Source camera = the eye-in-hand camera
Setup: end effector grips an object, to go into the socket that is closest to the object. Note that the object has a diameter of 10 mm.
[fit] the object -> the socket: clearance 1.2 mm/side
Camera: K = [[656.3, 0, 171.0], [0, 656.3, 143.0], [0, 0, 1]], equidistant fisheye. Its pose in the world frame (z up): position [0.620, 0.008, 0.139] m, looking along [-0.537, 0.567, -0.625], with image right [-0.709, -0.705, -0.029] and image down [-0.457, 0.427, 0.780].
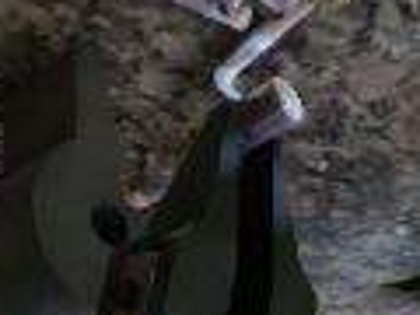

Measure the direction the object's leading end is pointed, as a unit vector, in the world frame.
[0.02, 1.00, 0.01]
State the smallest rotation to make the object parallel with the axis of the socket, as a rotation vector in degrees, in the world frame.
[-1, 0, 1]
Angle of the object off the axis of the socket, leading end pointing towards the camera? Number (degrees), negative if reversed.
1
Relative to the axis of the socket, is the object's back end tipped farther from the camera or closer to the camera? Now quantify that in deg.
1 deg farther
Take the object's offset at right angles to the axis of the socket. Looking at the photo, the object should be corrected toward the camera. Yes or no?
No
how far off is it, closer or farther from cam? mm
closer, 3 mm
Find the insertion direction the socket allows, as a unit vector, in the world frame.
[0.00, 1.00, 0.00]
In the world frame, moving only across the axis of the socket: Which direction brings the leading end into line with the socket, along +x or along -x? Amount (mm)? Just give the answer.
6 mm -x
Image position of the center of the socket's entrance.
(110, 224)
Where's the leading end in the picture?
(131, 188)
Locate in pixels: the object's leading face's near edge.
(118, 195)
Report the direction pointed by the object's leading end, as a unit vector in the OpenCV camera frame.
[-0.72, 0.43, 0.55]
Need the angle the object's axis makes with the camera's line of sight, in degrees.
51
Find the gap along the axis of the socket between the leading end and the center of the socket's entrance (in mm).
14
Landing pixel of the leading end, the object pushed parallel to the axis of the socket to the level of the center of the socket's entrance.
(91, 211)
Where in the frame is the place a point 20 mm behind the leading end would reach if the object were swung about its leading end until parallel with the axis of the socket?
(194, 152)
